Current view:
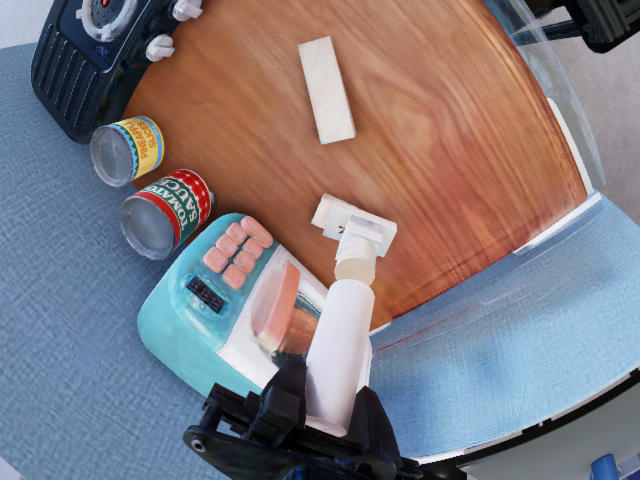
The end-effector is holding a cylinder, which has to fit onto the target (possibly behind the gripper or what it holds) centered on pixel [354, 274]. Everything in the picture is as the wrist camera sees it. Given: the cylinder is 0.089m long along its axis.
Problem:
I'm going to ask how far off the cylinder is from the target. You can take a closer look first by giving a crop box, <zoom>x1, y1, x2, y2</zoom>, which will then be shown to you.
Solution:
<zoom>260, 220, 520, 480</zoom>
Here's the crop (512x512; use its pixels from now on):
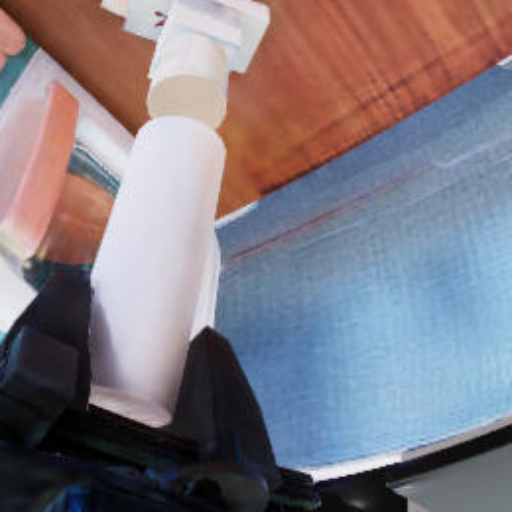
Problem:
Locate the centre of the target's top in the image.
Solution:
(186, 107)
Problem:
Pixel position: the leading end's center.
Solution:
(180, 148)
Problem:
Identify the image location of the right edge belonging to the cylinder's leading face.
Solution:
(225, 156)
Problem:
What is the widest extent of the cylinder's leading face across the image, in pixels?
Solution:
91 px
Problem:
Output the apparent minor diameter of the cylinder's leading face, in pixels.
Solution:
61 px
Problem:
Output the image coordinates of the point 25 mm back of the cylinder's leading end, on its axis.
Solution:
(165, 208)
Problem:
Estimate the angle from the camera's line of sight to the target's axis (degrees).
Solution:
35.4°
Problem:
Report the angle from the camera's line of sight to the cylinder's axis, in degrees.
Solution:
48.2°
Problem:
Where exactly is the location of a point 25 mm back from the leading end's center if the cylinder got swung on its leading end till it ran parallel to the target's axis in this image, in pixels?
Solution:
(172, 201)
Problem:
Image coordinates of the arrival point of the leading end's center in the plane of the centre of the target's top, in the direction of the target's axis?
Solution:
(188, 97)
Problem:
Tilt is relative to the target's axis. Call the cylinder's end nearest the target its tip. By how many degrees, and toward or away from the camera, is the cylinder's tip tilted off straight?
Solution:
8.8 degrees, toward the camera.
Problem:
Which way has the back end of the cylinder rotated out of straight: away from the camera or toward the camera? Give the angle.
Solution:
Away from the camera, 8.8°
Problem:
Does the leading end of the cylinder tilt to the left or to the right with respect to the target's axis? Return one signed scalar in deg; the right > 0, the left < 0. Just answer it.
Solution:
3.7
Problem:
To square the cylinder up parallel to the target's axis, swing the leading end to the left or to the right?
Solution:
Left
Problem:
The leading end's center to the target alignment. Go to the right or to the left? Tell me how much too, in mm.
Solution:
Left, 0.1 mm
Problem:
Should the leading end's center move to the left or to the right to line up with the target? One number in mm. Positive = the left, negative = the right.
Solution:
0.1
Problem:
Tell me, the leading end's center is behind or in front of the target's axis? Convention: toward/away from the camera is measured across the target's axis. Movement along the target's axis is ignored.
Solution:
In front
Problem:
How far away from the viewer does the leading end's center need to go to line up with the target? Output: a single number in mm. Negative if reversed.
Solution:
4.5
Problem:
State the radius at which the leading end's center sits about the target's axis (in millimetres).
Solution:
4.5 mm
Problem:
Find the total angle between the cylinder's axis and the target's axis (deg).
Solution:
9.5°
